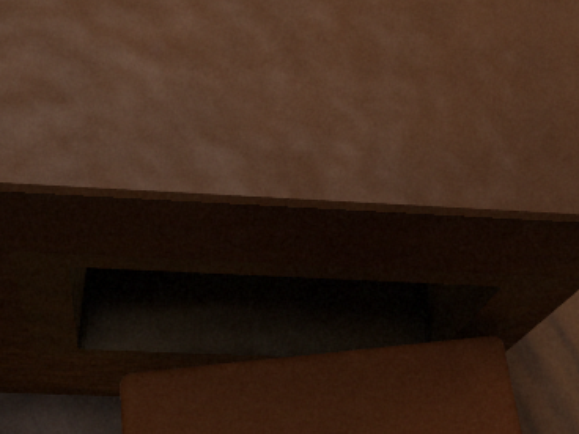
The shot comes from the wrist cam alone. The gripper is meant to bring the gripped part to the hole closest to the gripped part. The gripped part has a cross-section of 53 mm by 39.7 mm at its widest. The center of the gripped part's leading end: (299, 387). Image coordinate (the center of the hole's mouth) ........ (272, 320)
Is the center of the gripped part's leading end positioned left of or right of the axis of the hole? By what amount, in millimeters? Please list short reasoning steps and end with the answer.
Leading end at (299, 387), hole at (272, 320)
Gap along the axis ≈ 5.3 mm
Pushed straight in, it lands at (300, 350)
Its miss has a component of 28.5 px right
Scale that way ≈ 6.85 px/mm
Offset = 28.5 / 6.85 = 4.2 mm
Answer: 4.2 mm right
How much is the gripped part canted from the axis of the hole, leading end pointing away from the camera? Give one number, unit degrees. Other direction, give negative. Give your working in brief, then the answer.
If it were straight, the gripped part would be seen about 78° from end-on
It's seen about 78° from end-on
Its tail end leans 78 - 78 = 0°
Answer: 0
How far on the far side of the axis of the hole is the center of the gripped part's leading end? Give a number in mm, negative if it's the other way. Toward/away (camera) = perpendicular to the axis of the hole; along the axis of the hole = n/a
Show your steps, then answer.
Leading end at (299, 387), hole at (272, 320)
Gap along the axis ≈ 5.3 mm
Pushed straight in, it lands at (300, 350)
Its miss has a component of 30.1 px farther from the camera
Scale that way ≈ 1.74 px/mm
Offset = 30.1 / 1.74 = 17.3 mm
Answer: +17.3
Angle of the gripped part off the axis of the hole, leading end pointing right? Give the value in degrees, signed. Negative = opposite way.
-8
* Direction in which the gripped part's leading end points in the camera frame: [-0.14, -0.85, 0.52]
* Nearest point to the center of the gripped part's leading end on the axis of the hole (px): (271, 359)
